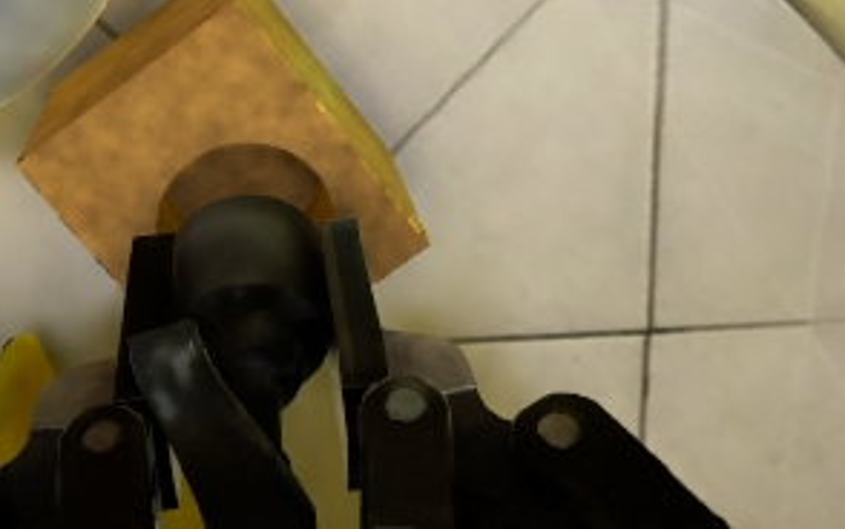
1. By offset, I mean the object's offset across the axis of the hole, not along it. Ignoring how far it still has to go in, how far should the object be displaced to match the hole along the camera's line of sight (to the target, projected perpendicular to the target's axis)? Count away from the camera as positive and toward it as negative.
-2.0 mm
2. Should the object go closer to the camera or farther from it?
Closer
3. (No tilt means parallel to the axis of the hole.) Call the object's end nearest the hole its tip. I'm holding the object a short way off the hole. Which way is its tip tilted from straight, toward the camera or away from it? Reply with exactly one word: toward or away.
toward
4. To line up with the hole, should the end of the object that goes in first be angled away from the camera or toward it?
away
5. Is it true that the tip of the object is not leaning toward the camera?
No
